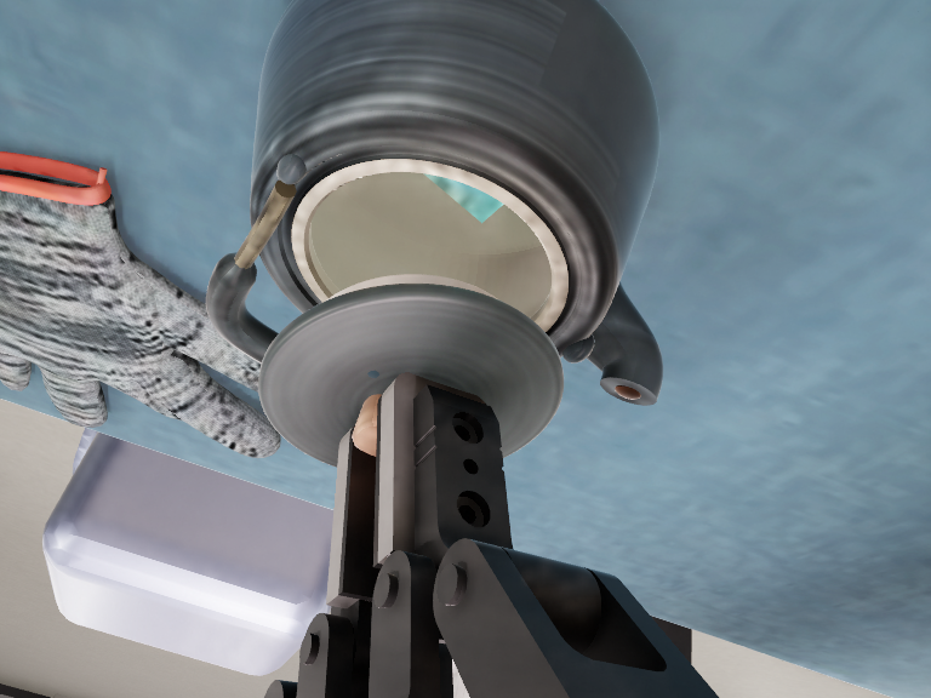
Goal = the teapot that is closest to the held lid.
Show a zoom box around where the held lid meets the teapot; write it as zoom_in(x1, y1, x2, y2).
zoom_in(100, 0, 620, 520)
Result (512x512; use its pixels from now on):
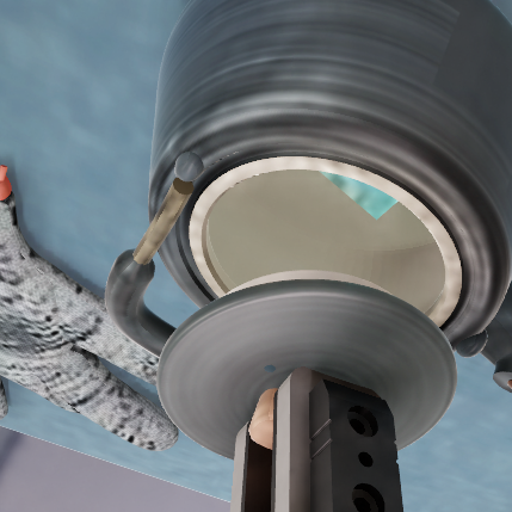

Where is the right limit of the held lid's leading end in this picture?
[414, 361]

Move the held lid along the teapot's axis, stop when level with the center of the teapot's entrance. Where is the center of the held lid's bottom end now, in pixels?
[321, 304]

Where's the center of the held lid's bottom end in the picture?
[308, 348]

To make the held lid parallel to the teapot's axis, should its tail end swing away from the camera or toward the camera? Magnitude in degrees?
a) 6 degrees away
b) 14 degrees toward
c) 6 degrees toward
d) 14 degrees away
a

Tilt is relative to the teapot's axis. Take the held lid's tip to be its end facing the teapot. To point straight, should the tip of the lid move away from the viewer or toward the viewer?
toward

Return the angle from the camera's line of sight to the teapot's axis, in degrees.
49 degrees

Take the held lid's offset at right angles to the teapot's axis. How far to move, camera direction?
11 mm toward the camera.

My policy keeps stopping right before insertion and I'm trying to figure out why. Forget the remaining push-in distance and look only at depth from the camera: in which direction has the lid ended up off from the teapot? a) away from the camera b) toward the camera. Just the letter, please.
a

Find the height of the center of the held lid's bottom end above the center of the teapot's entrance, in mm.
13 mm

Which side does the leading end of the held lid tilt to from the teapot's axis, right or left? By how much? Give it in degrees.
left, 13 degrees

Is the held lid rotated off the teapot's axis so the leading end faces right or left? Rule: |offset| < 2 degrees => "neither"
left

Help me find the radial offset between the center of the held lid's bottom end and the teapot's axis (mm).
12 mm
